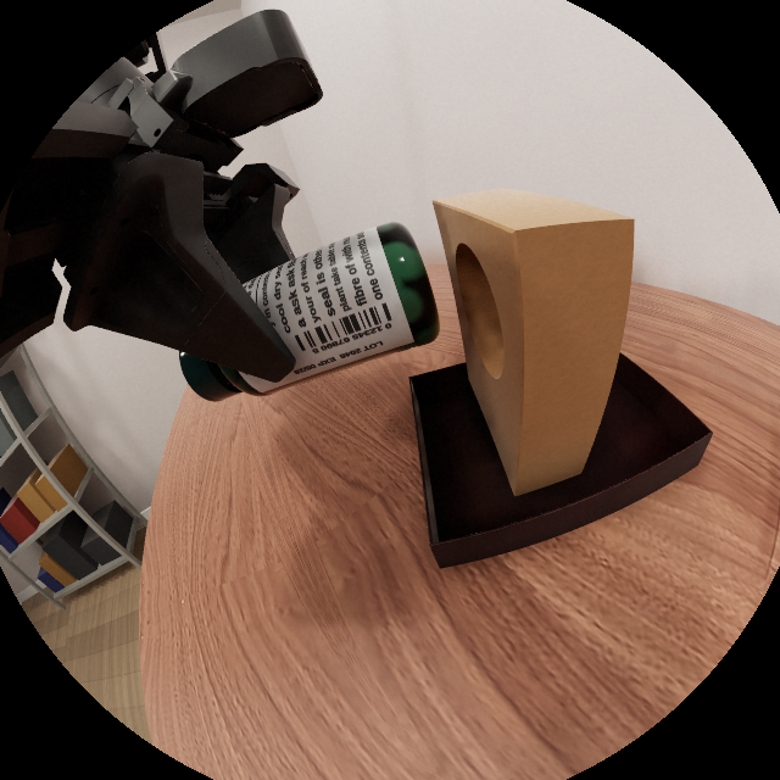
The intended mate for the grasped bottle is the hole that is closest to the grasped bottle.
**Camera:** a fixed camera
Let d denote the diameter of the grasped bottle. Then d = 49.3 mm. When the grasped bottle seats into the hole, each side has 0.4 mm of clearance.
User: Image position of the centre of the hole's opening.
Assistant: (477, 311)
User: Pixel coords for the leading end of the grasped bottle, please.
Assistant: (424, 278)
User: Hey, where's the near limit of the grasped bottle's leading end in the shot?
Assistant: (427, 271)
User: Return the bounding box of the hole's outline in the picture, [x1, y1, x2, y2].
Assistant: [455, 243, 503, 378]
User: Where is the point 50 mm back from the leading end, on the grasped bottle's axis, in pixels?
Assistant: (305, 319)
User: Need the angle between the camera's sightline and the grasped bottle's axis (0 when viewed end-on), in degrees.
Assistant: 86°
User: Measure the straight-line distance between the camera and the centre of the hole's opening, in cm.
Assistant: 10.8 cm
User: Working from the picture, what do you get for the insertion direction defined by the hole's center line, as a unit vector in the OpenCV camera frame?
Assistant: [0.96, -0.26, -0.13]
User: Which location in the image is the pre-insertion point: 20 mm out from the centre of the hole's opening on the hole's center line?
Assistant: (424, 325)
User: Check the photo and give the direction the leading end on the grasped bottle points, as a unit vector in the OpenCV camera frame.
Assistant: [0.95, -0.28, -0.15]
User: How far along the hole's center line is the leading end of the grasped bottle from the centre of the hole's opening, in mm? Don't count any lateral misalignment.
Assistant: 15 mm
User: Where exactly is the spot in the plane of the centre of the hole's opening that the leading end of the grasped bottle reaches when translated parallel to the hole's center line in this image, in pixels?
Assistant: (460, 269)
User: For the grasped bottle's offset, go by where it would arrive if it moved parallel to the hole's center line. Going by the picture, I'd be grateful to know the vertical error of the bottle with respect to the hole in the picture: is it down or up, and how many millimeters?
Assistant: Up, 17 mm
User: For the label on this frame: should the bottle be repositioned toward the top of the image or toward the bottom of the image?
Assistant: Bottom
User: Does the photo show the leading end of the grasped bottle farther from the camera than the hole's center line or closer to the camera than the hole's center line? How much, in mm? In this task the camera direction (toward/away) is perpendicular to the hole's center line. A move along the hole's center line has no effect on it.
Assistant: farther, 10 mm
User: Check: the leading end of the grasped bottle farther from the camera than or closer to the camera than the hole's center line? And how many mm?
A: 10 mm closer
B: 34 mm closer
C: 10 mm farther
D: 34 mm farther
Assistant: C
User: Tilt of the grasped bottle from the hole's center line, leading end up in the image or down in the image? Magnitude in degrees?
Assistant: up, 2°
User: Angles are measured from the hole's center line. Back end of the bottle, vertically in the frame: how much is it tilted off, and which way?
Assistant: 2°, down
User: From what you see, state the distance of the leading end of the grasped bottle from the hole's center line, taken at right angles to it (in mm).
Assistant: 20 mm
